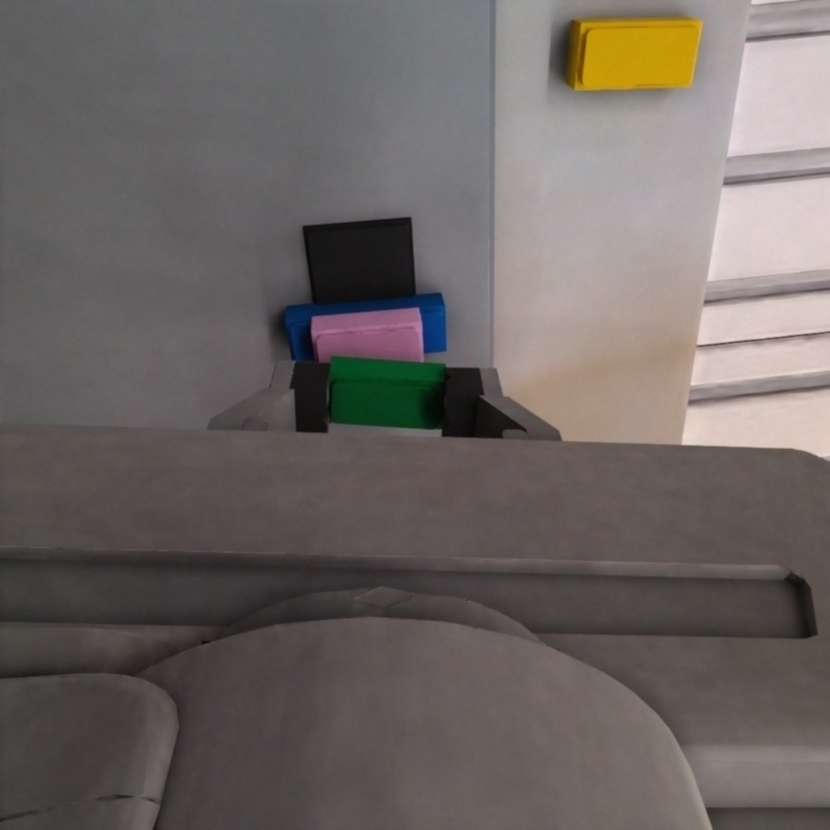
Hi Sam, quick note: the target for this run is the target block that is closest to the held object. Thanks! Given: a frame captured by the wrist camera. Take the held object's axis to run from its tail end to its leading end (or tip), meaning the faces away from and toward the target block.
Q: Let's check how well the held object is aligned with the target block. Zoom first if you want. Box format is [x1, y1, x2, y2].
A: [270, 230, 530, 490]
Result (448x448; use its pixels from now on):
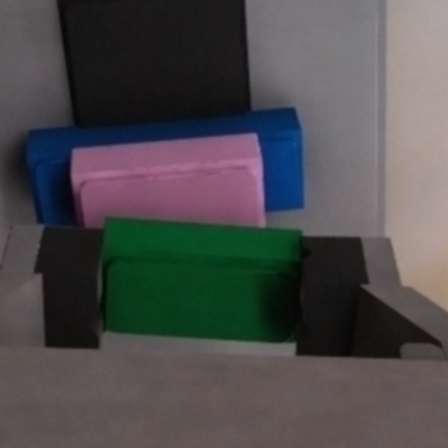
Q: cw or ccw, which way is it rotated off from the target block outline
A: cw
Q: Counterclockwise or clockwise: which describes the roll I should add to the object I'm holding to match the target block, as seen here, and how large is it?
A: Counterclockwise, 8°.
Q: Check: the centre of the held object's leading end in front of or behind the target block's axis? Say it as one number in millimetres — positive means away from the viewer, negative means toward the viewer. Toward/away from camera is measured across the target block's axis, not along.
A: 4.2
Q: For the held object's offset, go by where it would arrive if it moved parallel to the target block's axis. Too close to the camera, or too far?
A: Too far.
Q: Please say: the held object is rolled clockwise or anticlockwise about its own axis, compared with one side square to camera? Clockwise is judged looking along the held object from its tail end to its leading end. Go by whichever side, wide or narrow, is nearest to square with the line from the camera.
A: clockwise
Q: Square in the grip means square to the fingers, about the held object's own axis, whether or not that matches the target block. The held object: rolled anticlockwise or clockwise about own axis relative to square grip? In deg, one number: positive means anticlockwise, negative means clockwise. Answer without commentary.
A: -2
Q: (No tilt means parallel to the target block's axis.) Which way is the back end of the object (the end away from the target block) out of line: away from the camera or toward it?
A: Away from the camera
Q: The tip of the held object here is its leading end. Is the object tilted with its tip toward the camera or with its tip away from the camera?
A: It's tilted 2° with its tip toward the camera.
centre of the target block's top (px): (170, 213)
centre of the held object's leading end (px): (201, 264)
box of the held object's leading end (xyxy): [102, 216, 303, 310]
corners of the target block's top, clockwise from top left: (77, 183), (257, 168), (260, 241), (87, 256)
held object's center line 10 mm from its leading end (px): (200, 298)
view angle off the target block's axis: 29°
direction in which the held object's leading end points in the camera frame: [-0.01, -0.58, 0.82]
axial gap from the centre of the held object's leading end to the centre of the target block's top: 10.7 mm
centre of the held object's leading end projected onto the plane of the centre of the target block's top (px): (197, 232)
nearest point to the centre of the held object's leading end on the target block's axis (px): (173, 244)
